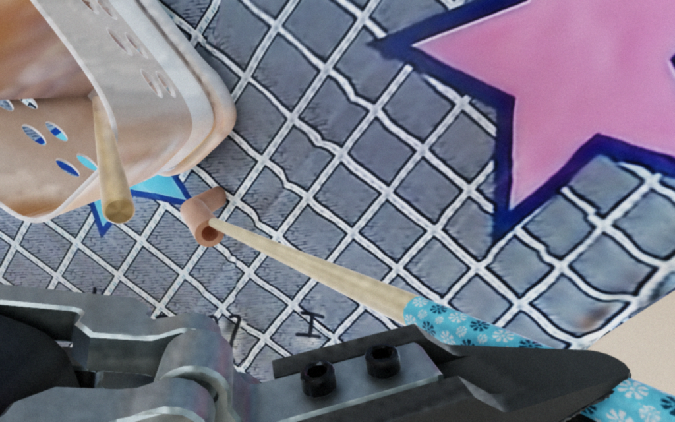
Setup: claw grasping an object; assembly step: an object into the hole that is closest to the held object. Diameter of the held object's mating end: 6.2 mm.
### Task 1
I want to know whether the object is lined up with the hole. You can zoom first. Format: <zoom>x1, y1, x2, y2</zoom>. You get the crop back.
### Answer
<zoom>160, 170, 260, 270</zoom>
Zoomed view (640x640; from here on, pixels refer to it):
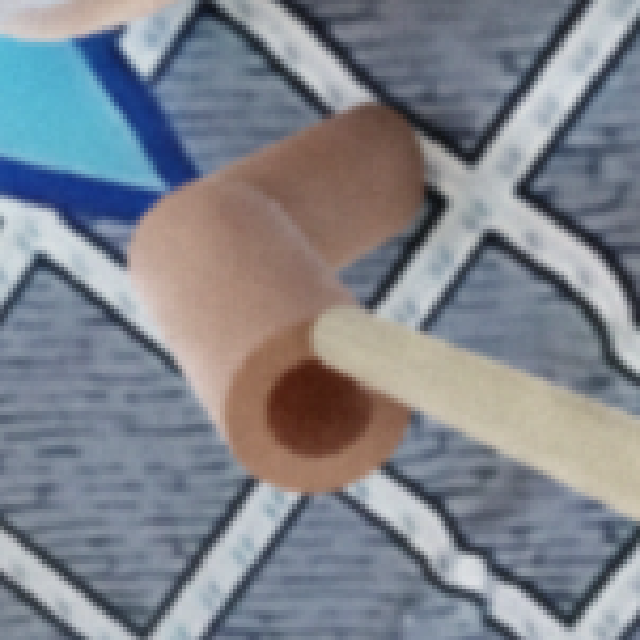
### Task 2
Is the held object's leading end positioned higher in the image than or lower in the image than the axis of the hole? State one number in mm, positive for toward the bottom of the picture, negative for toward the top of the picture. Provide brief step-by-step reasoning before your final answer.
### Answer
Leading end at (339, 335), hole at (320, 407)
Gap along the axis ≈ 0.9 mm
Pushed straight in, it lands at (337, 331)
Its miss has a component of 71.6 px toward the top of the picture
Scale that way ≈ 10.34 px/mm
Offset = 71.6 / 10.34 = 6.9 mm
Answer: -6.9
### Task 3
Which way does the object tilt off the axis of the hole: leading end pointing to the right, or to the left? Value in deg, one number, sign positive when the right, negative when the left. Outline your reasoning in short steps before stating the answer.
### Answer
Leading end at (339, 335)
50 mm back along its center line: (565, 435)
If it were straight, that would be at (505, 545)
The difference has a component of 72.6 px to the right
At about 13.45 px/mm, that's 72.6 / 13.45 = 5.4 mm
Its rear end leans asin(5.4 / 50) = 6° that way, so its leading end points to the left
Answer: -6
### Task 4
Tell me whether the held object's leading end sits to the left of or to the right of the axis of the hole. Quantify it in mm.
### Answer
2.2 mm right
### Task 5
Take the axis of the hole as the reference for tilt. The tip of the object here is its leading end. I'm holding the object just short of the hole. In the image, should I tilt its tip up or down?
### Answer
Up
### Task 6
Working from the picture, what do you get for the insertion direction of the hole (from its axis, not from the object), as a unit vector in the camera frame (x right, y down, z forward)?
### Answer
[-0.50, -0.29, 0.82]
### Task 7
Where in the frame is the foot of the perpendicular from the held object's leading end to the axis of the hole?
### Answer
(323, 410)
